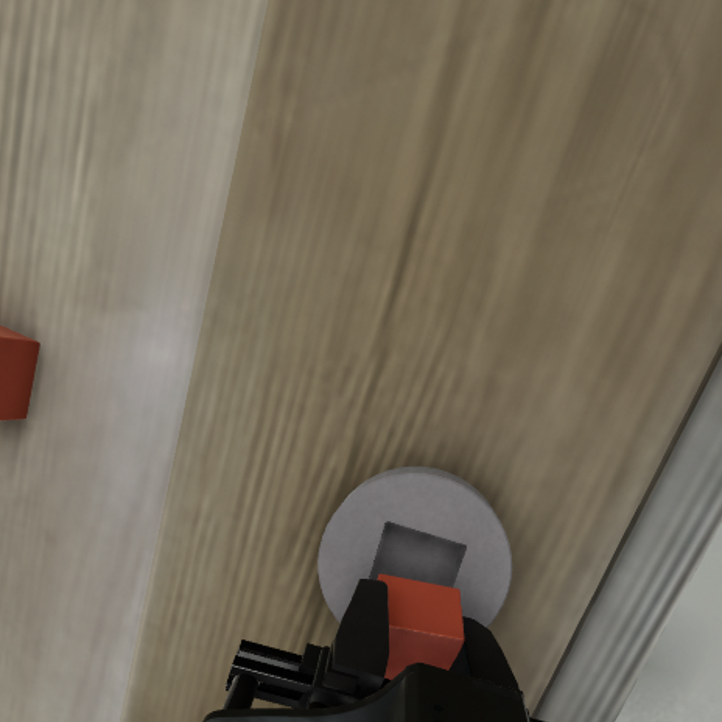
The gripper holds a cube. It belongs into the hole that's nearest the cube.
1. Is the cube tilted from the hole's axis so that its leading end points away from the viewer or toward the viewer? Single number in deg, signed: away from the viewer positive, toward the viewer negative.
-14.7
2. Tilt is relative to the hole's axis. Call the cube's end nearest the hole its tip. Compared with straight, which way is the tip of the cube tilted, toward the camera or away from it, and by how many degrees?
Toward the camera, 14.7°
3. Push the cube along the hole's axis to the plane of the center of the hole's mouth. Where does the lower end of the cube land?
(411, 602)
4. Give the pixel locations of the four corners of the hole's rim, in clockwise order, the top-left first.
(385, 520), (467, 545), (441, 619), (363, 596)
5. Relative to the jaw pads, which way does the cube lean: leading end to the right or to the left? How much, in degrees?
right, 0.8°
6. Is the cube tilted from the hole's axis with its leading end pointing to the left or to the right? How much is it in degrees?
left, 1.2°
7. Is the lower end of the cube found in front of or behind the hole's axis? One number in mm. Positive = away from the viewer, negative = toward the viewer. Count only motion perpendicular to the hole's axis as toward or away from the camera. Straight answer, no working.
12.4
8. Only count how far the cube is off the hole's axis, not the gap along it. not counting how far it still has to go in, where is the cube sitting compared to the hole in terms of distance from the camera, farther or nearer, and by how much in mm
farther, 12.4 mm
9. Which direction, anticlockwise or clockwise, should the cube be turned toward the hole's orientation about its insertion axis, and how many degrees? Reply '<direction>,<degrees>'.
clockwise,4.1
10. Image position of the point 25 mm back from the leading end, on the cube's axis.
(409, 659)
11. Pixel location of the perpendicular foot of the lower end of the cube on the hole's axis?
(414, 580)
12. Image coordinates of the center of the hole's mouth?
(414, 571)
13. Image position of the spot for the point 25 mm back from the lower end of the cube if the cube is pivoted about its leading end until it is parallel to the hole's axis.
(408, 642)
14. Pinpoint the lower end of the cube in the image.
(411, 612)
